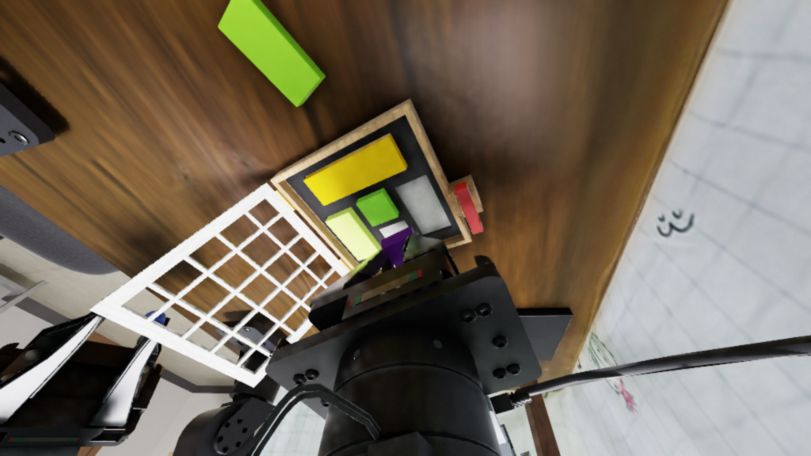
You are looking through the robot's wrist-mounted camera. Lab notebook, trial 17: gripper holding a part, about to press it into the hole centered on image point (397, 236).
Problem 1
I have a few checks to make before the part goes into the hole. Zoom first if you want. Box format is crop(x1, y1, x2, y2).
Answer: crop(340, 160, 460, 280)
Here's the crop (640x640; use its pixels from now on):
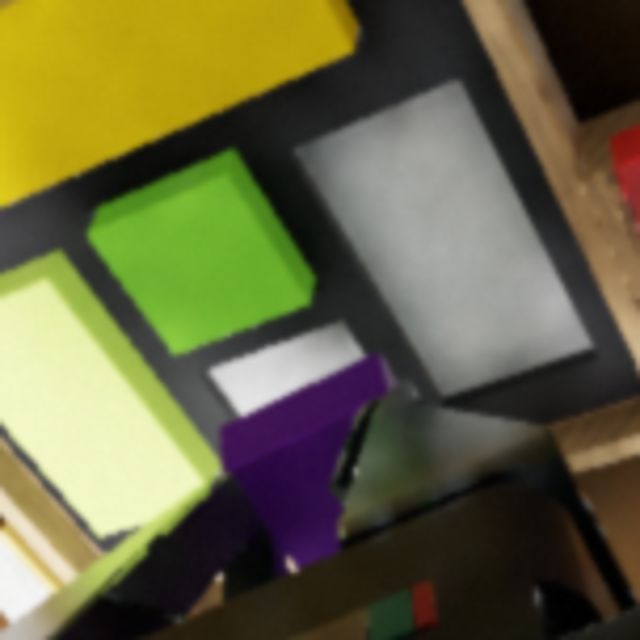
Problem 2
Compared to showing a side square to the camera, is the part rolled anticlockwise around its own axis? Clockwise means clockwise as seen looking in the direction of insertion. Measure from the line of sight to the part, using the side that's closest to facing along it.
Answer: Yes
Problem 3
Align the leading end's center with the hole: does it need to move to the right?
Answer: No
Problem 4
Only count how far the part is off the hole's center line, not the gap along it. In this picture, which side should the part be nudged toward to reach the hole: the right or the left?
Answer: It should be nudged toward the left.
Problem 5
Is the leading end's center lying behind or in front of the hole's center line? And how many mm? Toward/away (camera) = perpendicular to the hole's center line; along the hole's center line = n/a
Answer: In front, 20 mm
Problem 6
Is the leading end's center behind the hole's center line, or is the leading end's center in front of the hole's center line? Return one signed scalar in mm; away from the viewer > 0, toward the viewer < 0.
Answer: -20
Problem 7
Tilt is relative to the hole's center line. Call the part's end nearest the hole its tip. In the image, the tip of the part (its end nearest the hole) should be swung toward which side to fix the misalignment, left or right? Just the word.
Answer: right
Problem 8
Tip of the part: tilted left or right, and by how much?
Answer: Left by 11°
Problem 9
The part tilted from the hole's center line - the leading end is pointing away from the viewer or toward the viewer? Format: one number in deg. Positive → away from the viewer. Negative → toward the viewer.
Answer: 3
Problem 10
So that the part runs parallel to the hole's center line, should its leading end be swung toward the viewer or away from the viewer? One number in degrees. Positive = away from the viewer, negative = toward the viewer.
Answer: -3
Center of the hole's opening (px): (308, 406)
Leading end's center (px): (338, 447)
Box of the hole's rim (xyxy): [196, 319, 417, 484]
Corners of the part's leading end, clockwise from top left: (216, 425), (378, 348), (453, 467), (302, 536)
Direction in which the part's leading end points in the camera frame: [-0.11, -0.59, 0.80]
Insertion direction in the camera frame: [0.08, -0.62, 0.78]
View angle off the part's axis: 41°
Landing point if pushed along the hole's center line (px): (354, 325)
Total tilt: 11°
